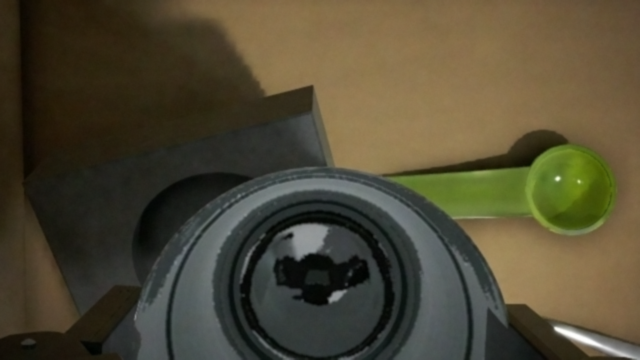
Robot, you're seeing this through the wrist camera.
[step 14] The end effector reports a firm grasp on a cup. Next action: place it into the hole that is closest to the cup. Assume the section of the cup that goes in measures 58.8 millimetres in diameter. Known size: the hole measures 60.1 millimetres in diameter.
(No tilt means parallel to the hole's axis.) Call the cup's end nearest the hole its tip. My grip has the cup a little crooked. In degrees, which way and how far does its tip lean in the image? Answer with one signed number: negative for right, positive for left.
-2°
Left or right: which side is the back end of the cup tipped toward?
Left
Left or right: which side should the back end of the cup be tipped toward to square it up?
Right
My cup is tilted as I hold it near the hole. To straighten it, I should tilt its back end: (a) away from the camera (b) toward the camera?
a
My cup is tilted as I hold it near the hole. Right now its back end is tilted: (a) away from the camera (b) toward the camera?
b
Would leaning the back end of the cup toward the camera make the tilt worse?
Yes
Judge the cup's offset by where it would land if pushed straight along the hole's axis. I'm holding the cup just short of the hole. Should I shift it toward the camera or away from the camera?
I should shift it away from the camera.
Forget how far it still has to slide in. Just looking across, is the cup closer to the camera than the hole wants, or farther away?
closer
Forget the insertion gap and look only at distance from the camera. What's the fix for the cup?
Move it away from the camera.
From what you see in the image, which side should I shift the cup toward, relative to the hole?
The left
